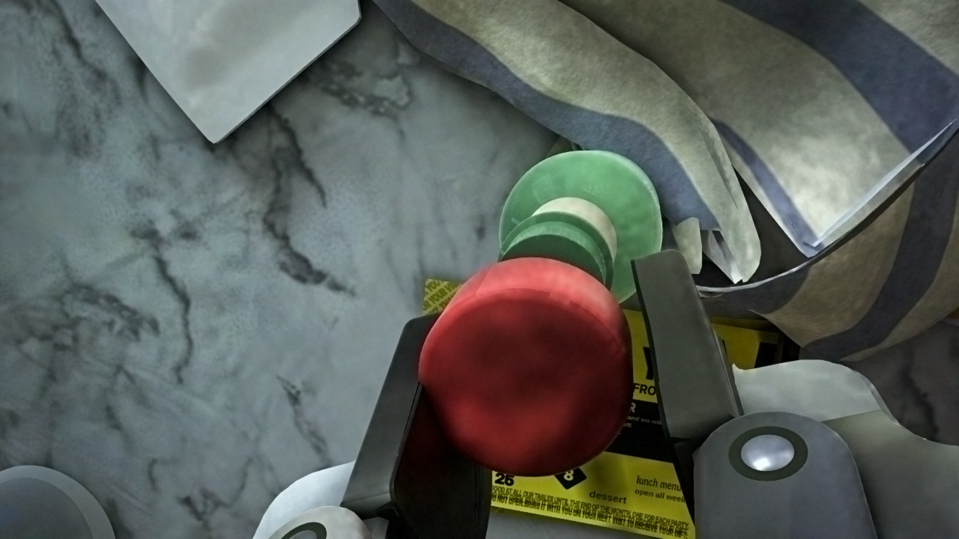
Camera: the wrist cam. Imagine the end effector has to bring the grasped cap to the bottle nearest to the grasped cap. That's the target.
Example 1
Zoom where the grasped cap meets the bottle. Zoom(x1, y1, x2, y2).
zoom(340, 169, 710, 539)
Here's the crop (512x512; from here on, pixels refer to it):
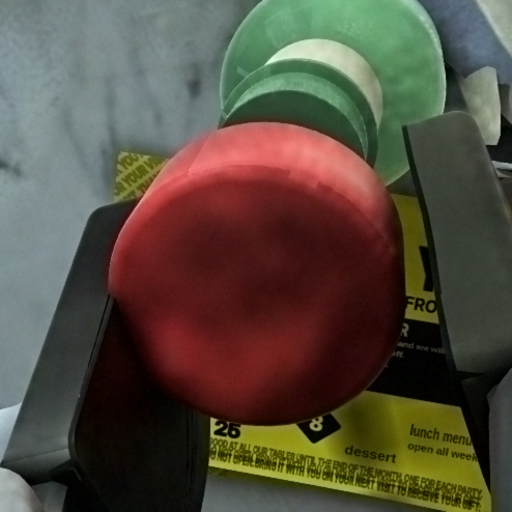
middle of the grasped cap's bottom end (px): x=268, y=244

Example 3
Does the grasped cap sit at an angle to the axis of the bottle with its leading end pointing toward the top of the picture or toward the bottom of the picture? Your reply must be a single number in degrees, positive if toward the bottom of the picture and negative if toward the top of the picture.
-7.1

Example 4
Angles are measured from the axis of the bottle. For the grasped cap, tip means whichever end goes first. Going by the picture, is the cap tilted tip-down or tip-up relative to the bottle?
tip-up
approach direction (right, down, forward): [0.16, -0.18, 0.97]

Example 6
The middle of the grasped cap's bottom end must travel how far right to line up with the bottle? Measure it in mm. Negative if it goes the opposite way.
-0.4
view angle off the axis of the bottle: 12.7°
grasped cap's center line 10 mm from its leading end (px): x=256, y=290
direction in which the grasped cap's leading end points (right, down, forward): [0.18, -0.30, 0.94]

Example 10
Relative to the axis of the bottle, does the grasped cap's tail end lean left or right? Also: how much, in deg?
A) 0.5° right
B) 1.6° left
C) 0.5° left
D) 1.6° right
B

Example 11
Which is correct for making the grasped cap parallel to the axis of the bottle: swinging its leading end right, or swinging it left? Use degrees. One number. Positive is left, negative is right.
1.6
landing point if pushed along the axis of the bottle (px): x=289, y=168
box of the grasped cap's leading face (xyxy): [139, 121, 403, 359]
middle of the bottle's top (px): x=286, y=167

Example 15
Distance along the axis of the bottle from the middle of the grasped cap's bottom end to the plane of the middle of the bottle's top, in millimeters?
Hard to tell when looking along the axis: probably 26 to 40 mm. A look from the side would help.
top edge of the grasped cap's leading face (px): x=268, y=117
